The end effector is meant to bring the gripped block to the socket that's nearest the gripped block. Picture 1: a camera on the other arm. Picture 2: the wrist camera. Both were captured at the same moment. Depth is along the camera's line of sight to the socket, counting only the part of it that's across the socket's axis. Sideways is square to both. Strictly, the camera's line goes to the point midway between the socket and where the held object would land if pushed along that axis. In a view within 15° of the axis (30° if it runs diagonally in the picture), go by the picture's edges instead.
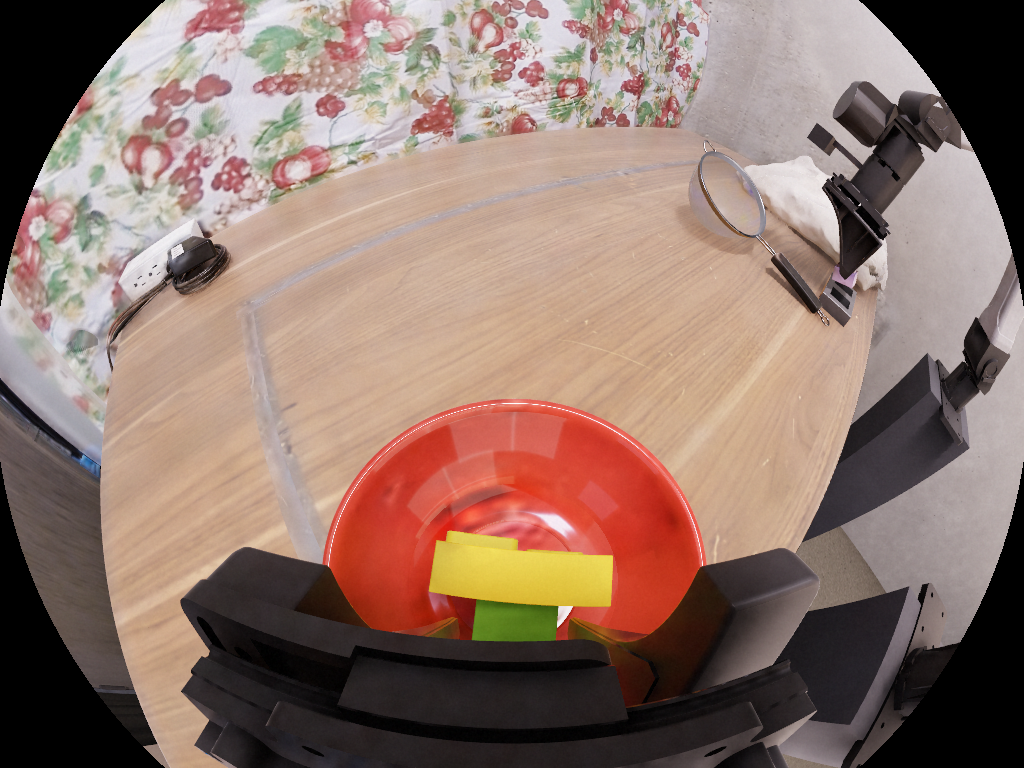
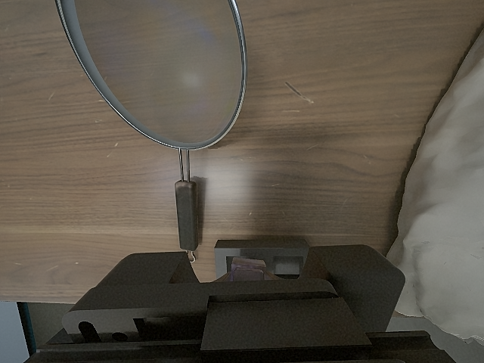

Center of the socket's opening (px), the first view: (840, 297)
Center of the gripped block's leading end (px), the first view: (843, 281)
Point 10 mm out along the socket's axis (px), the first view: (844, 292)
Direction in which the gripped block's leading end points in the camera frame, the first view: [0.12, 0.79, 0.60]
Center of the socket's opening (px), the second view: (241, 269)
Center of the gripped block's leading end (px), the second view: (247, 275)
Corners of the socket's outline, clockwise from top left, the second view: (226, 256), (255, 256), (255, 283), (227, 282)
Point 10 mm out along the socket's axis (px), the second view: (240, 276)
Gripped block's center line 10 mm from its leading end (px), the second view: (247, 280)
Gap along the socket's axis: 19.6 mm
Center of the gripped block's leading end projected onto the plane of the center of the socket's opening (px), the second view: (247, 262)
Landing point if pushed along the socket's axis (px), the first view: (836, 292)
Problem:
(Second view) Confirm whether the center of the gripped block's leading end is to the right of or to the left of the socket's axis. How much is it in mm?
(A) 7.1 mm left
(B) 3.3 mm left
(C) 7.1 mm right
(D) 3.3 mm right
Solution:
C
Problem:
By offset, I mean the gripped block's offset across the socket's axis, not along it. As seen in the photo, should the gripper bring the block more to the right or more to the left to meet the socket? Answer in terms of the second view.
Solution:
It should bring it more to the left.
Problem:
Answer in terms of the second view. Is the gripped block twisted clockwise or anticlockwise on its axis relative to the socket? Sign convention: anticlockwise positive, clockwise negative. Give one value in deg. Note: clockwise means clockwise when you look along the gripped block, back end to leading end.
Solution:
-7
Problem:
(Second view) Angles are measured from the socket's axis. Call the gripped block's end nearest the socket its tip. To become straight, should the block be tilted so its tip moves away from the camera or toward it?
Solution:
It should be tilted so its tip moves toward the camera.
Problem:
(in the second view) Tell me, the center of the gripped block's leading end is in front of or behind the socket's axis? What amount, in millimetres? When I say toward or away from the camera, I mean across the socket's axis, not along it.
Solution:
In front, 9.4 mm
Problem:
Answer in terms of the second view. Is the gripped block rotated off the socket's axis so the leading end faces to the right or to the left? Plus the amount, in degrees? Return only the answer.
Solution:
Left, 1°
